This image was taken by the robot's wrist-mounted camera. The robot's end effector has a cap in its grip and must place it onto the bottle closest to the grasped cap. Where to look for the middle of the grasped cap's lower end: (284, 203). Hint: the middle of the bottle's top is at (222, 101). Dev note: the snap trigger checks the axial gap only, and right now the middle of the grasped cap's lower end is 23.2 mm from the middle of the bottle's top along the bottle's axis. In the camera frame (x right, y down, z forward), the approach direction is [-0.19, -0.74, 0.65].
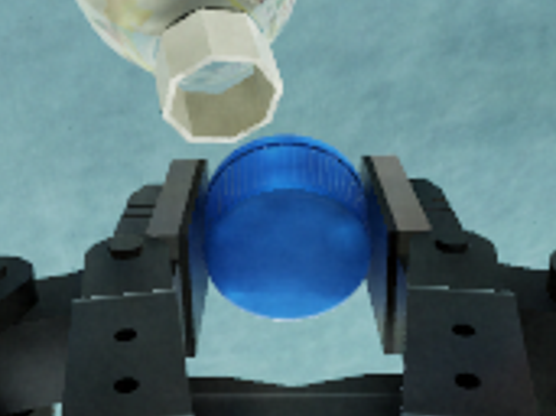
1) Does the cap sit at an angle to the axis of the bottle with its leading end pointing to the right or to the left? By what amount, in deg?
8° right
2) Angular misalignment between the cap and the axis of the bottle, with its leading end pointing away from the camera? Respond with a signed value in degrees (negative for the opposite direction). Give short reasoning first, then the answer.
If it were straight, the cap would be seen about 52° from end-on
It's seen about 33° from end-on
Its back end leans 52 - 33 = 19° nearer to the camera, so its leading end points further from the camera
Answer: 19
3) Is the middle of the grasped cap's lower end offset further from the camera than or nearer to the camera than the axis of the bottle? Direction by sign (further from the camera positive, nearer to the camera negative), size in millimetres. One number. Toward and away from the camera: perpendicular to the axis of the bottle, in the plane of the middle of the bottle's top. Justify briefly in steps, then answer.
Leading end at (284, 203), bottle at (222, 101)
Gap along the axis ≈ 23.2 mm
Pushed straight on, it lands at (260, 120)
Its miss has a component of 28.7 px further from the camera
Scale that way ≈ 3.45 px/mm
Offset = 28.7 / 3.45 = 8.3 mm
Answer: 8.3
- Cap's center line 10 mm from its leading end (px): (286, 233)
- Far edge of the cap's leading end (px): (297, 265)
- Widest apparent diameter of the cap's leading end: 159 px
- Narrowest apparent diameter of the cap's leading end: 132 px
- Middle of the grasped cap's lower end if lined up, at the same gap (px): (244, 185)
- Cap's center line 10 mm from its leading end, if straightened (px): (296, 244)
